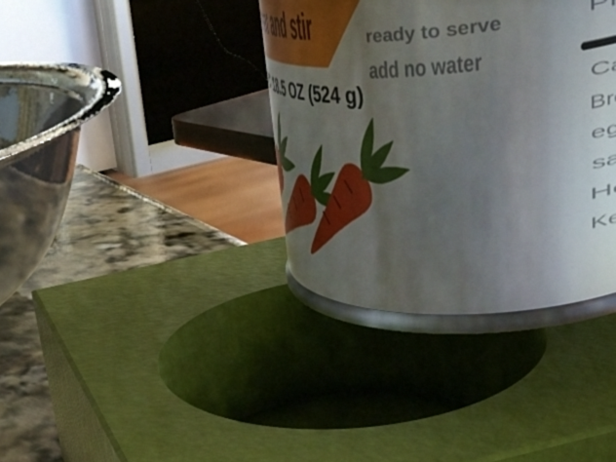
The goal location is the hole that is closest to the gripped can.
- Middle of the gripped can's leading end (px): (482, 258)
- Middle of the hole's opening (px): (345, 341)
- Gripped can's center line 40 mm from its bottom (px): (473, 45)
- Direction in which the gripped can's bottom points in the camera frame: [0.16, 0.91, 0.39]
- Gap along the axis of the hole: 14.5 mm
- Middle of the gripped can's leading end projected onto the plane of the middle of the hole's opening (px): (484, 328)
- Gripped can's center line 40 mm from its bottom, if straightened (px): (477, 45)
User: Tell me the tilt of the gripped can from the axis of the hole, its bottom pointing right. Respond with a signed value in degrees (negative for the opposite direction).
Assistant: +1
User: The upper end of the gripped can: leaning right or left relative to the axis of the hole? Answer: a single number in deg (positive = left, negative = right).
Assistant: +1
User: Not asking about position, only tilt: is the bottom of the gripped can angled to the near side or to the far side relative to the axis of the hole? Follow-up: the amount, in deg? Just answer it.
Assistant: 0°
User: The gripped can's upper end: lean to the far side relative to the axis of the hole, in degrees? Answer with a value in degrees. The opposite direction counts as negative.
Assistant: 0
